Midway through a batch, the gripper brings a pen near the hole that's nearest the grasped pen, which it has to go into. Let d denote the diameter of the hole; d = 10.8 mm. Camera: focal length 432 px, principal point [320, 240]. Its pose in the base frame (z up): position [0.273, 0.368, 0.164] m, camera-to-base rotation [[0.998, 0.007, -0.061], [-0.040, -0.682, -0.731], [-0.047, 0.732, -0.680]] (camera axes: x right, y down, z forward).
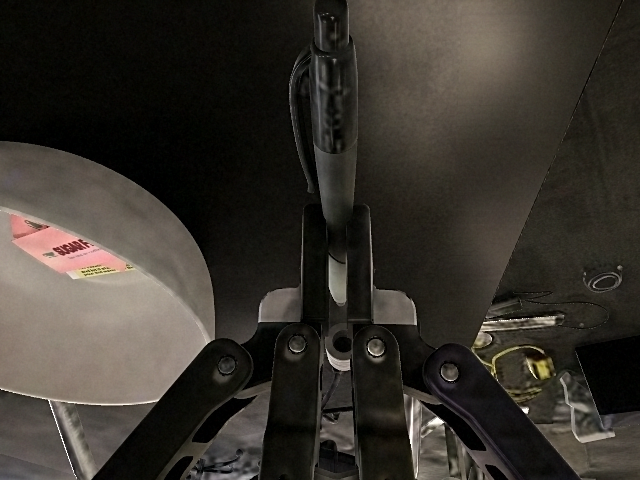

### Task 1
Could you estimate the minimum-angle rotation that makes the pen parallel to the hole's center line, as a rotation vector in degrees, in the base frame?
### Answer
[4, 0, 0]

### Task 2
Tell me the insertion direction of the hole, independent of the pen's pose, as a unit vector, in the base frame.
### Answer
[0.00, -0.95, -0.33]

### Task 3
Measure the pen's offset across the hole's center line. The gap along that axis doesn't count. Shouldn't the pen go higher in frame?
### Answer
No

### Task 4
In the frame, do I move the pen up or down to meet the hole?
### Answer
down

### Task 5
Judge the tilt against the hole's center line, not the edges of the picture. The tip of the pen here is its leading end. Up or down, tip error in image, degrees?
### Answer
Down 4°

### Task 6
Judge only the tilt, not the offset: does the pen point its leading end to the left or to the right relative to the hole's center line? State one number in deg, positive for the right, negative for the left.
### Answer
0
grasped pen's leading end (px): [340, 302]
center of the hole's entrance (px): [343, 341]
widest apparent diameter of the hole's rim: 23 px
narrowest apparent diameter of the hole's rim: 22 px
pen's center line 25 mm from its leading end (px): [340, 281]
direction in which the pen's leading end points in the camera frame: [0.05, 0.47, 0.88]
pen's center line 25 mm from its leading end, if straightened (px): [340, 285]
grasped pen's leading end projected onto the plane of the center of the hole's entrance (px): [341, 312]
